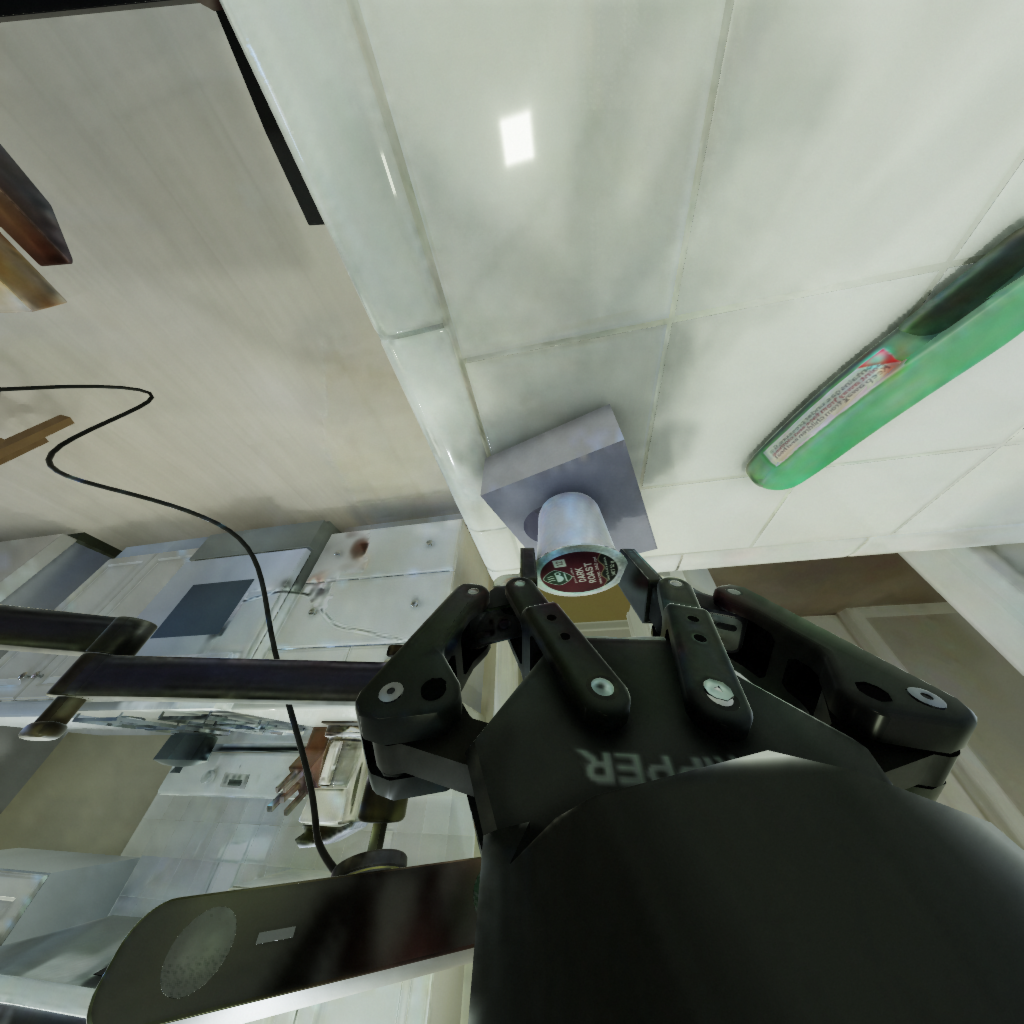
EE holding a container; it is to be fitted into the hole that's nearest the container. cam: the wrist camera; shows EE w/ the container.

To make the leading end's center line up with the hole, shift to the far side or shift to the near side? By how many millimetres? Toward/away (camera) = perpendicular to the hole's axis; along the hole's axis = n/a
14 mm to the far side

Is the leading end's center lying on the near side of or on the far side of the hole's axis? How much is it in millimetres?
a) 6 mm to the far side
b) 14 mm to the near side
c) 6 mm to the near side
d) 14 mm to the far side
b

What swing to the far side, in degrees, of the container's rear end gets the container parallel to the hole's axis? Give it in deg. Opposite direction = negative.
1.0

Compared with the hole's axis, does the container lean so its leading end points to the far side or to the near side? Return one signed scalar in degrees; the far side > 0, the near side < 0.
1.0
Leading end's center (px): (567, 510)
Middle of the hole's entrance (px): (555, 525)
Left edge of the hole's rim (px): (524, 529)
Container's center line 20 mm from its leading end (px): (572, 535)
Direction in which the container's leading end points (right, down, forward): [0.01, -0.73, 0.69]
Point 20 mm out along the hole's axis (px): (558, 550)
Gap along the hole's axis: 0 mm
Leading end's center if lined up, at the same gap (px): (555, 526)
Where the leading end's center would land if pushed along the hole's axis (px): (567, 510)
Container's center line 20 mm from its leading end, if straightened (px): (571, 535)
